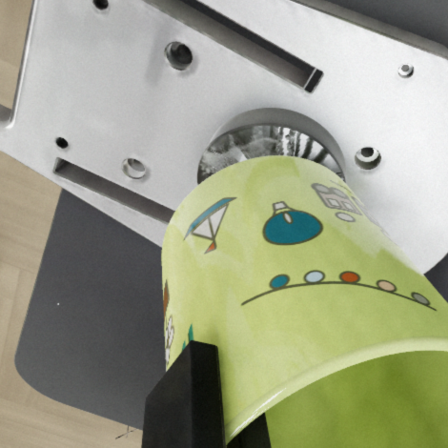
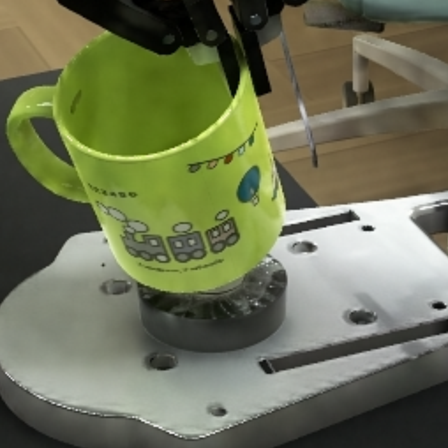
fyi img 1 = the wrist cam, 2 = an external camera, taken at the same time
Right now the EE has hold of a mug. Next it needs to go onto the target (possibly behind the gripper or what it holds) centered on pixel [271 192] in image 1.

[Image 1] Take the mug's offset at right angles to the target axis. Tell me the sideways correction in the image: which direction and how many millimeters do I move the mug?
Left, 3.3 mm

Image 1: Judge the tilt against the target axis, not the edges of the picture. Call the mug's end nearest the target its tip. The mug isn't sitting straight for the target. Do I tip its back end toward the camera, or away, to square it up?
Away

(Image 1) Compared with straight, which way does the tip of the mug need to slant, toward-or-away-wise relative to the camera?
Toward the camera

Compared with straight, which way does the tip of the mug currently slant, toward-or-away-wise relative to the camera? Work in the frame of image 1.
Away from the camera

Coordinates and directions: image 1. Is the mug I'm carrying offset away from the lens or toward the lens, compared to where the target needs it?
It's offset away from the lens.

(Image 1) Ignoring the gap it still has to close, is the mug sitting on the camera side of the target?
No

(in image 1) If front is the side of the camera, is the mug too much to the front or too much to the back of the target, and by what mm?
Too much to the back, 5.1 mm.

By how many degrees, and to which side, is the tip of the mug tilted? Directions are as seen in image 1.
21° to the left

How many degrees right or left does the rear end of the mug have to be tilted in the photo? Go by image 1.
21° left.
